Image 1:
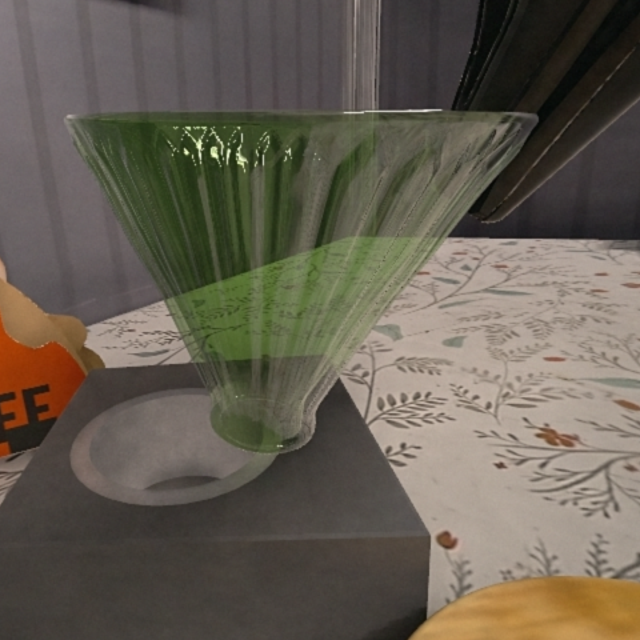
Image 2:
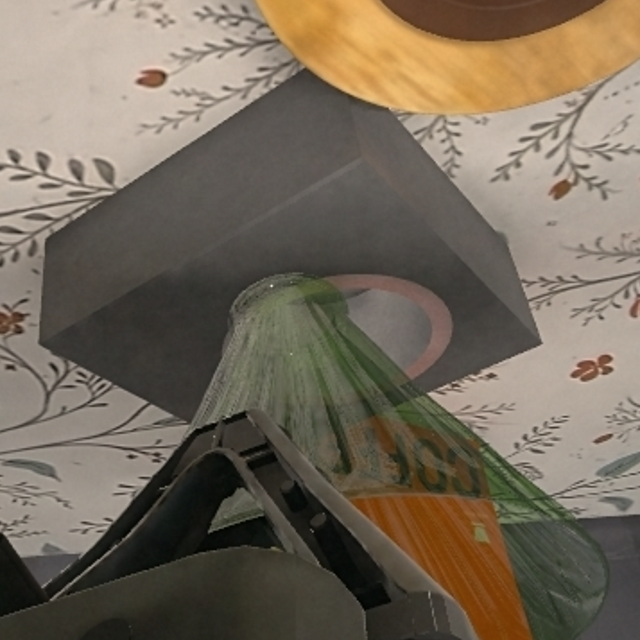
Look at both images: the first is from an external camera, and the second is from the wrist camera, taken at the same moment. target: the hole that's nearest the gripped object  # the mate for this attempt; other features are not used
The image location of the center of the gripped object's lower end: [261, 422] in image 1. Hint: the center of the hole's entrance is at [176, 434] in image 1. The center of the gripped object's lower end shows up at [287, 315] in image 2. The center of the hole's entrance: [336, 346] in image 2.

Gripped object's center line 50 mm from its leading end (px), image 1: [272, 253]
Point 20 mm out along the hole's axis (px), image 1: [169, 372]
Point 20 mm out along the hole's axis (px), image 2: [348, 411]
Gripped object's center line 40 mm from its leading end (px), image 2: [311, 448]
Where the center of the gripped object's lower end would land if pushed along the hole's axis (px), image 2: [286, 304]
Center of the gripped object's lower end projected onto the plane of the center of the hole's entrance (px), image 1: [261, 432]
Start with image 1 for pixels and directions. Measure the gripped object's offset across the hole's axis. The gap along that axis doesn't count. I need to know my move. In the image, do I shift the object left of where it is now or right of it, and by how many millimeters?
Left of it, 25.1 mm
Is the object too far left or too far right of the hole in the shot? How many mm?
Right, 25.1 mm
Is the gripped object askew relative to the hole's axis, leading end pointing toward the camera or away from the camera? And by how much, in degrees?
Away, 5.2°
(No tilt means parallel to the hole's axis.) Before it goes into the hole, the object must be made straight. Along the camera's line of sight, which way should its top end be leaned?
Away from the camera
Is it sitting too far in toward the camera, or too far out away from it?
Too far in toward the camera
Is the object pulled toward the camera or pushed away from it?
pulled
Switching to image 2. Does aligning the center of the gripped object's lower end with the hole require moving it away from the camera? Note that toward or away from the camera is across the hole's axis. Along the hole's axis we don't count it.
Yes
